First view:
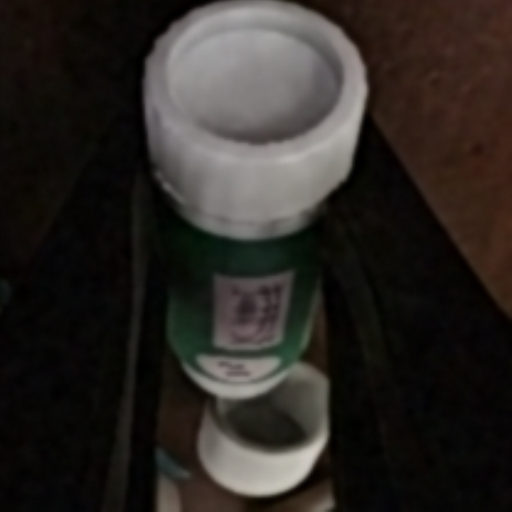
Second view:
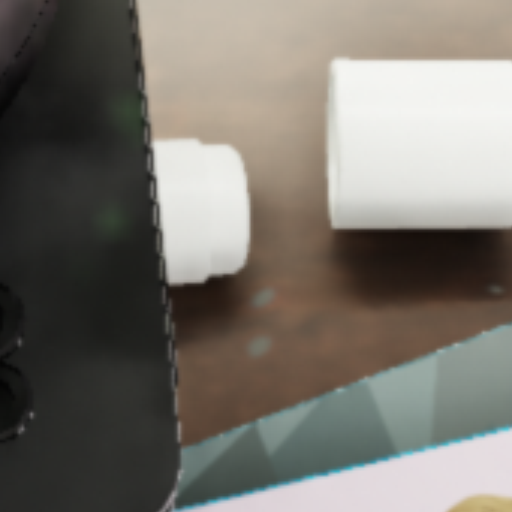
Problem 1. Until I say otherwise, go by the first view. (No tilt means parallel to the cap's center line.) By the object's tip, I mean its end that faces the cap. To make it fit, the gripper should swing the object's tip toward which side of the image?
Left
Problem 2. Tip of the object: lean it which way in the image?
Left
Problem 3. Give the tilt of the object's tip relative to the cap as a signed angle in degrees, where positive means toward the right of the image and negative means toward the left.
+3°
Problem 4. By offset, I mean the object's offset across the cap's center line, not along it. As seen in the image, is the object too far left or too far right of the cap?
Too far left
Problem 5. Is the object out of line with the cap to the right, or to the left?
left
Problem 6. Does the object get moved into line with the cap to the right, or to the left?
right
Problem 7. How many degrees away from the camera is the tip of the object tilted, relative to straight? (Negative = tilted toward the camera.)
10°
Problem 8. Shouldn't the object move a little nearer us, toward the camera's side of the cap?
Yes
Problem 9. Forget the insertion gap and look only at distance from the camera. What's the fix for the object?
Move it toward the camera.
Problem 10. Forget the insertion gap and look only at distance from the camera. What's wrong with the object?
Too far from the camera.
